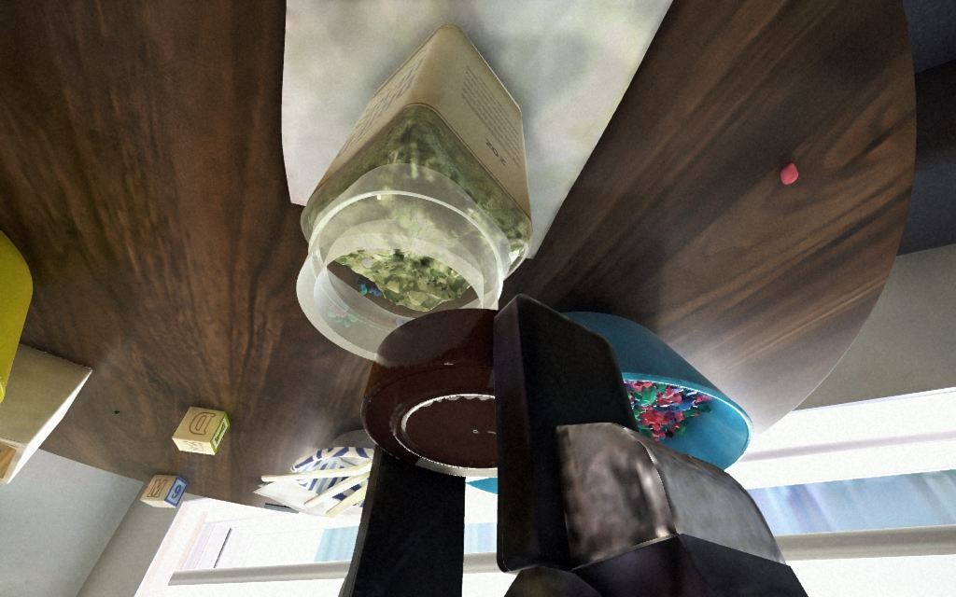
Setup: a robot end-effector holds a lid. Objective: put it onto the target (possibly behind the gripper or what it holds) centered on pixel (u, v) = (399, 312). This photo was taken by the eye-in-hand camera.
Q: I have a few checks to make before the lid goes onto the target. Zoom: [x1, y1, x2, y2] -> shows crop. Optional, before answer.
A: [220, 10, 780, 570]
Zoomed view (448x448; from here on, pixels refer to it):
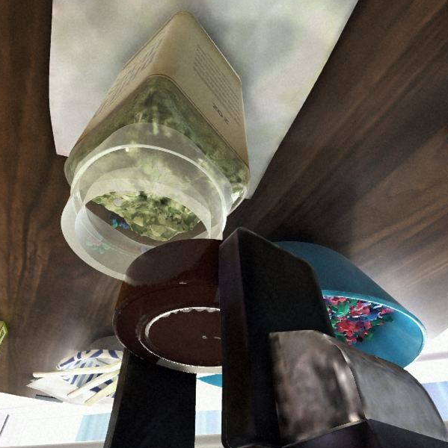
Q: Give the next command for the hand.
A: Tilt the lid's back end 3 deg away from the viewer, pivoting on its leading end. Move the lid 0.0176 m to the left and 0.0150 m toward the viewer. Then slide it straight on.
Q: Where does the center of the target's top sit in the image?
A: (143, 241)
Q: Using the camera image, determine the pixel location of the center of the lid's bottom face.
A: (206, 295)
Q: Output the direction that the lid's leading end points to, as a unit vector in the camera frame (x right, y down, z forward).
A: [0.04, -0.69, 0.73]
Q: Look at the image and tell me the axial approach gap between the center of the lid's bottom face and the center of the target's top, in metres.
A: 0.0035
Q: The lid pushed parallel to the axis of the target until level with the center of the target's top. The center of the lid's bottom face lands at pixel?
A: (206, 284)
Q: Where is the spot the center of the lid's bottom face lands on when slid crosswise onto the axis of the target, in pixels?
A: (140, 253)
